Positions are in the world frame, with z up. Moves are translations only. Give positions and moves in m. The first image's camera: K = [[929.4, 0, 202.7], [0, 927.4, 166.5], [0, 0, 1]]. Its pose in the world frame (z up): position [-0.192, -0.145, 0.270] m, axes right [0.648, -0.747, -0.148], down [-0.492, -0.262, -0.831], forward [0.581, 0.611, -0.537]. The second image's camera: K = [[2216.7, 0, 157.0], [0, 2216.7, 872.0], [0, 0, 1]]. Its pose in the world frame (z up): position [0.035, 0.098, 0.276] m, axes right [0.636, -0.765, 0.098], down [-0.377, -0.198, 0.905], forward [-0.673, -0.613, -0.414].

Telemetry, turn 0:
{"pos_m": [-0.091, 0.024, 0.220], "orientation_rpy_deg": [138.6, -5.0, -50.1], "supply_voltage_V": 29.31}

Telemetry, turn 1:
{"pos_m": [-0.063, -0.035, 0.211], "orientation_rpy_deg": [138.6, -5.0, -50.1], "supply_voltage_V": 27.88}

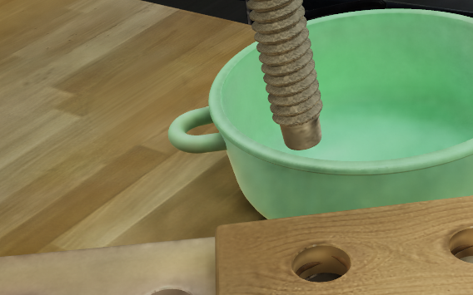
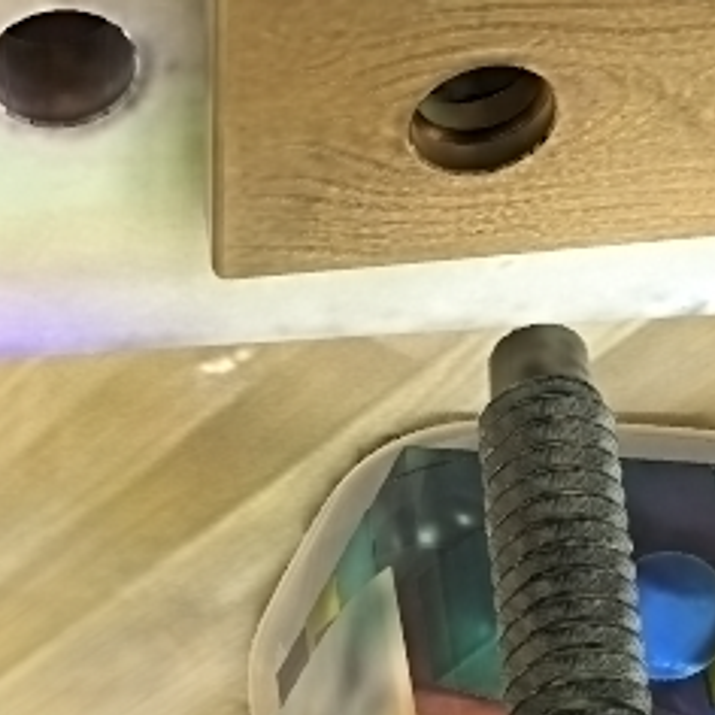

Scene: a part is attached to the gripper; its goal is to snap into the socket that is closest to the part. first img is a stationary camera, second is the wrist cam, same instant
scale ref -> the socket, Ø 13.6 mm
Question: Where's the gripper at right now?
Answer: [-0.063, -0.035, 0.211]

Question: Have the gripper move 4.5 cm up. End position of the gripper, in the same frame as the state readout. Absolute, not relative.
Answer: [-0.063, -0.035, 0.256]
